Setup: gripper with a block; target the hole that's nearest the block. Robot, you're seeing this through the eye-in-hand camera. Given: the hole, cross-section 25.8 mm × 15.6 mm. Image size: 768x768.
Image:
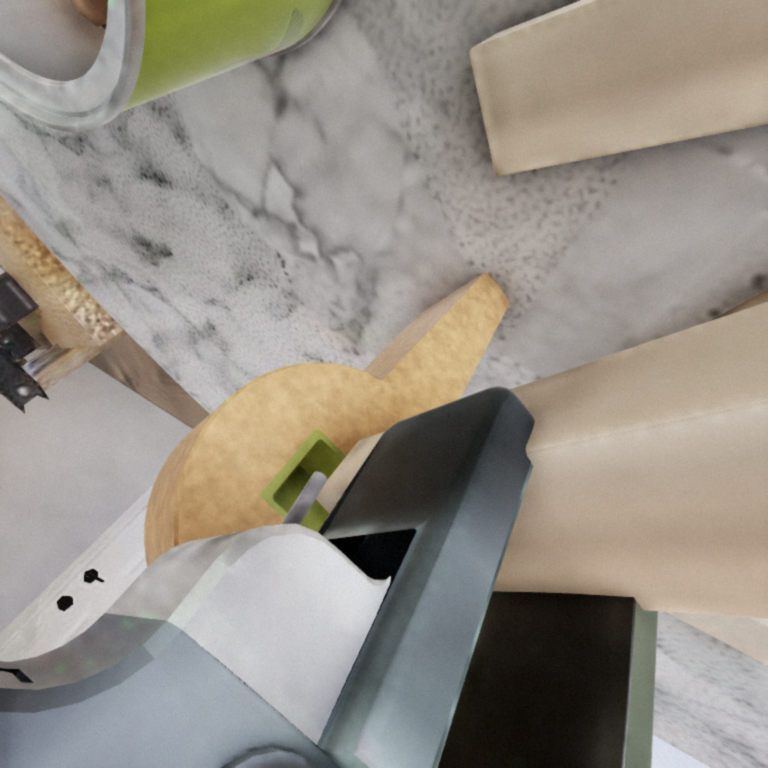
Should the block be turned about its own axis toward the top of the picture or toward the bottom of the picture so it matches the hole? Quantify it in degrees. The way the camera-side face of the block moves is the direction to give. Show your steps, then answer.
Across its leading end, its midline runs from (336, 466) to (420, 561)
Matched to the hole, that would run from (334, 468) to (422, 559)
So it's rolled about 3° toward the top of the picture
So: 3° down
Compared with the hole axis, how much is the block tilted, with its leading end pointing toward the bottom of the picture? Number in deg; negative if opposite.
1
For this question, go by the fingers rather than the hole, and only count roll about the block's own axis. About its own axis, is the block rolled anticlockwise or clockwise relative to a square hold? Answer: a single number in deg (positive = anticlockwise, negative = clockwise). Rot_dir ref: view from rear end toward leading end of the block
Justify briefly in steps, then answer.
Across its leading end, its midline runs from (336, 466) to (420, 561)
Square in the fingers, that would run from (334, 468) to (422, 559)
So it's rolled about 2° clockwise
So: -2
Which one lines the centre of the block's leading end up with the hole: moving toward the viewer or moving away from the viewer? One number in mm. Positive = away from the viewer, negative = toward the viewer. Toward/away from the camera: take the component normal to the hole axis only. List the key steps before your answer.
Leading end at (379, 515), hole at (342, 510)
Gap along the axis ≈ 10.3 mm
Pushed straight in, it lands at (352, 518)
Its miss has a component of 8.9 px away from the viewer
Scale that way ≈ 4.42 px/mm
Offset = 8.9 / 4.42 = 2.0 mm
So: -2.0
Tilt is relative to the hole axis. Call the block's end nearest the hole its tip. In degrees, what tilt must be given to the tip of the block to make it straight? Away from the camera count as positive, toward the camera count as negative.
+5°
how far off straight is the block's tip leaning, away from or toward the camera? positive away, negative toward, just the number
-5°
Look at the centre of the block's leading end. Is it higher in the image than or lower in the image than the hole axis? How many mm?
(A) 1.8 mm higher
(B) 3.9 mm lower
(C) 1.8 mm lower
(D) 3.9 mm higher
C
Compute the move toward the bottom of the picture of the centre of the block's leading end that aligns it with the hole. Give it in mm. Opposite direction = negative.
-1.8
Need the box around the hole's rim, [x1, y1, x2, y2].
[270, 437, 404, 585]
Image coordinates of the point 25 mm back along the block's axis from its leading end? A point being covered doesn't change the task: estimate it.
(484, 502)
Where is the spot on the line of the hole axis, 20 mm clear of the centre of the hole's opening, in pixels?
(400, 502)
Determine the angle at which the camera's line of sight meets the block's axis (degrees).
37
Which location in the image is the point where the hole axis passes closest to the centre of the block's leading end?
(369, 506)
